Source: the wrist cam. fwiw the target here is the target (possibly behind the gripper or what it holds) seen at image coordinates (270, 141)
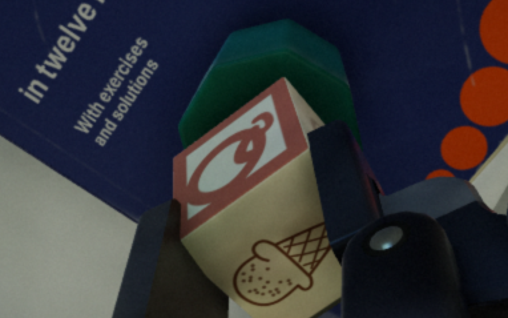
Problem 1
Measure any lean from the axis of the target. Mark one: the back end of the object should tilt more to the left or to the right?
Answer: left

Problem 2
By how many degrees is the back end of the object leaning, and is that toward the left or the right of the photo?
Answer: 9.5°, toward the right.

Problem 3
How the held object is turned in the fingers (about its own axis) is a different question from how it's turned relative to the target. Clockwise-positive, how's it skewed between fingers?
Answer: -10.6°

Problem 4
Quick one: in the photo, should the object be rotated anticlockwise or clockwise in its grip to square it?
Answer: It should be rotated clockwise in its grip.

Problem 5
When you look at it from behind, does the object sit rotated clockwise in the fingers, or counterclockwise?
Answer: counterclockwise

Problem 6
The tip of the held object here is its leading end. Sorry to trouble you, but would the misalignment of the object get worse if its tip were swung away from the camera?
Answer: No

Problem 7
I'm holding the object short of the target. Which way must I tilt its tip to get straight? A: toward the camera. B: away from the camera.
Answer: B

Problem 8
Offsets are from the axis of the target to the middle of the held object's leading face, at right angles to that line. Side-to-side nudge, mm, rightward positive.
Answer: -0.9 mm

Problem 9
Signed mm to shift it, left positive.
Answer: 0.9 mm

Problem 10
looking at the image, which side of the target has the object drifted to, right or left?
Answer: right

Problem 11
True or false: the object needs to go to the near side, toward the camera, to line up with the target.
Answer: True

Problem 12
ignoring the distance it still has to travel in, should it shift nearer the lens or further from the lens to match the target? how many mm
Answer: nearer the lens, 4.1 mm
